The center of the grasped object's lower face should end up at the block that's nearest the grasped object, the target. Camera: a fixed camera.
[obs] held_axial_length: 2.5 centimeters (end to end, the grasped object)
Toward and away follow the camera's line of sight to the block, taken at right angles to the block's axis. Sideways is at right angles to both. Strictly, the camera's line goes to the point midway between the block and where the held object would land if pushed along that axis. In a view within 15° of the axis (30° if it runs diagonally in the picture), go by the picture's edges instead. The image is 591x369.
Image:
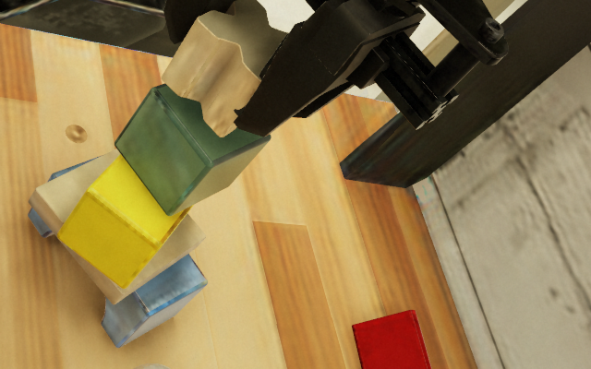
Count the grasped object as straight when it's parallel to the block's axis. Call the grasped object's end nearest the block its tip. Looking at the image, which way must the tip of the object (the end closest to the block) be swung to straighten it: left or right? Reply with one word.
left
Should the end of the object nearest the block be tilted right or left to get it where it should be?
left
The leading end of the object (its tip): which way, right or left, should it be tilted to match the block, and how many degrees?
Left, 2°
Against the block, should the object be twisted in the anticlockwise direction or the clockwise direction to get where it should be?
clockwise
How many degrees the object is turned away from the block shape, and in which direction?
8° counterclockwise
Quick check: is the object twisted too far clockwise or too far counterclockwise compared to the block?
counterclockwise
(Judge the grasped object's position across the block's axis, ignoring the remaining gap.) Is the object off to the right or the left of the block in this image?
The left
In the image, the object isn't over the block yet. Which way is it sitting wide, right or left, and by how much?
Left, 3.2 mm
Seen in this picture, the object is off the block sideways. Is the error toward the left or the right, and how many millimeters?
Toward the left, 3.2 mm
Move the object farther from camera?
Yes
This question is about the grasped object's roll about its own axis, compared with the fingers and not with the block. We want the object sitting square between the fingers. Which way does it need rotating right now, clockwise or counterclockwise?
It needs rotating clockwise, by 9°.
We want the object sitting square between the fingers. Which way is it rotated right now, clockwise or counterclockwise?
Right now it's rotated counterclockwise, by 9°.
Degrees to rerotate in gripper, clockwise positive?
+9°
